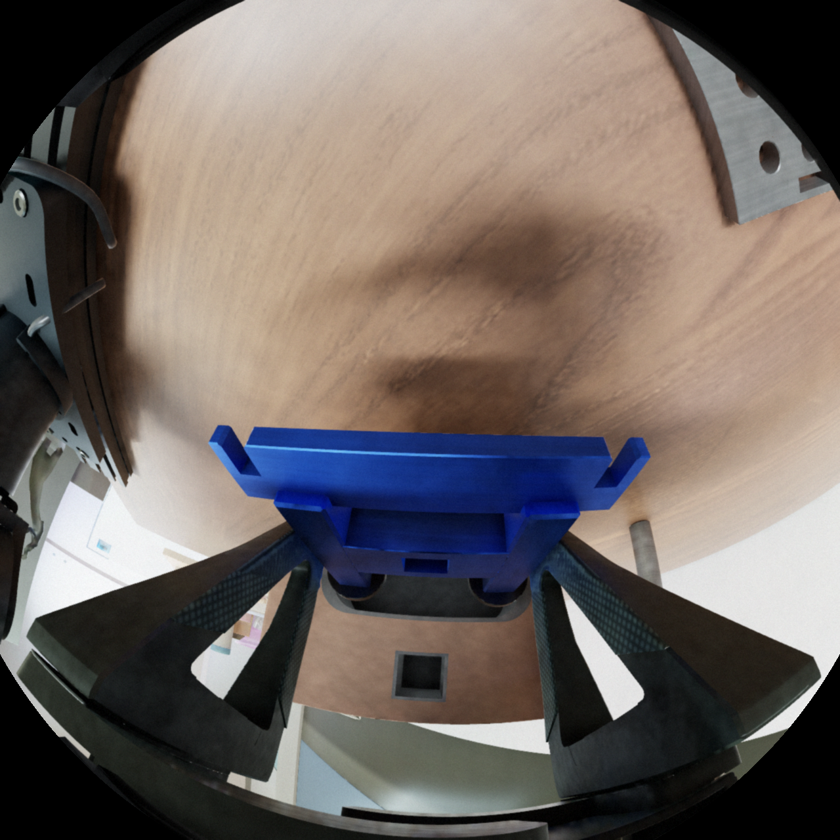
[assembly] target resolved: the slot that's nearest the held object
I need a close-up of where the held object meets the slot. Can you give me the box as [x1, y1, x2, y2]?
[260, 370, 630, 740]
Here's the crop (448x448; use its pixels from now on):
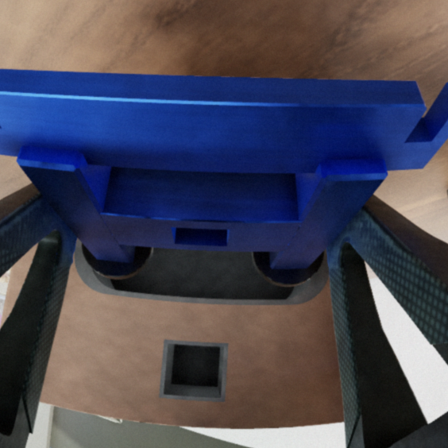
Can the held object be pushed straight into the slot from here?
No. Swing the held object's tail end 4° down in the image, pivoting on its leading end. Then guide it straight in.
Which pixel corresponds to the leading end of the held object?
[202, 252]
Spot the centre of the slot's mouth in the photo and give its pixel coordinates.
[201, 262]
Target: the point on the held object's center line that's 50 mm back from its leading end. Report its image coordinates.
[201, 184]
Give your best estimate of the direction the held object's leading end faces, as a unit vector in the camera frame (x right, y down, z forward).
[0.02, 0.68, 0.73]
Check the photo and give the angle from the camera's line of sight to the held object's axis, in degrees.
16°
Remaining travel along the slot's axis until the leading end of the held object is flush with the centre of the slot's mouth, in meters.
Hard to tell from nearly end-on: probably 0.0070 to 0.0220 m. A look from the side would settle it.
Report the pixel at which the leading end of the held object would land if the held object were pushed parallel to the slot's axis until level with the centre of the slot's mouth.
[202, 260]
